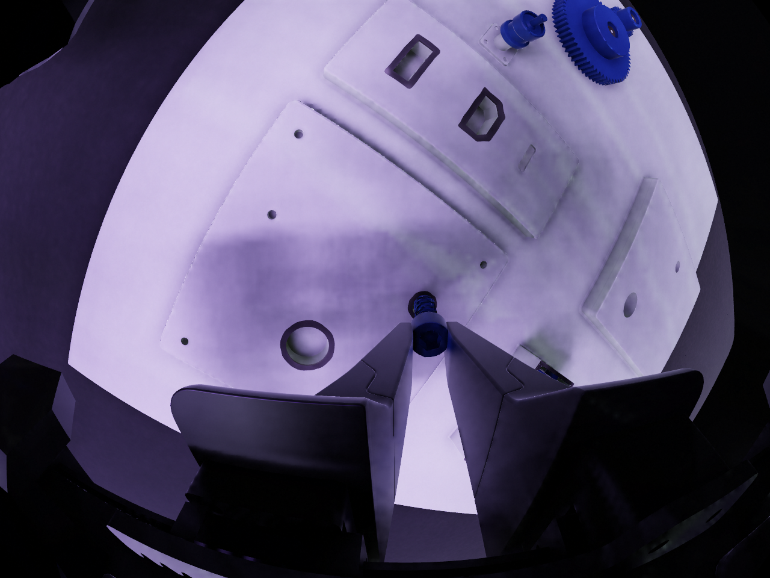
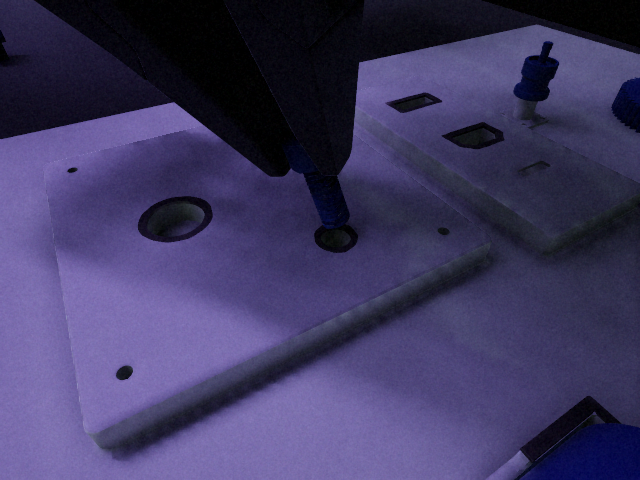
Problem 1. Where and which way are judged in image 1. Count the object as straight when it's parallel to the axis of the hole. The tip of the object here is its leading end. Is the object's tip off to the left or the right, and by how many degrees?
The right, 17°

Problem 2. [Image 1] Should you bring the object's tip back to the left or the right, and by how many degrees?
The left, 17°

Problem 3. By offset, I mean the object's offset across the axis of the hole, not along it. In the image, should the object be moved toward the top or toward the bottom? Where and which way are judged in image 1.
Bottom

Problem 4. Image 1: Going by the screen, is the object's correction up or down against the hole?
The correction is down on the screen.

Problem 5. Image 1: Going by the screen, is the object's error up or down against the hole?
The error is up on the screen.

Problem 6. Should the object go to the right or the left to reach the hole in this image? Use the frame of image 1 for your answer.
The right

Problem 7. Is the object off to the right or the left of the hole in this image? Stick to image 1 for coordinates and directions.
The left

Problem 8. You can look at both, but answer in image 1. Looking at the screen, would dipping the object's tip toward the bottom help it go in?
Yes
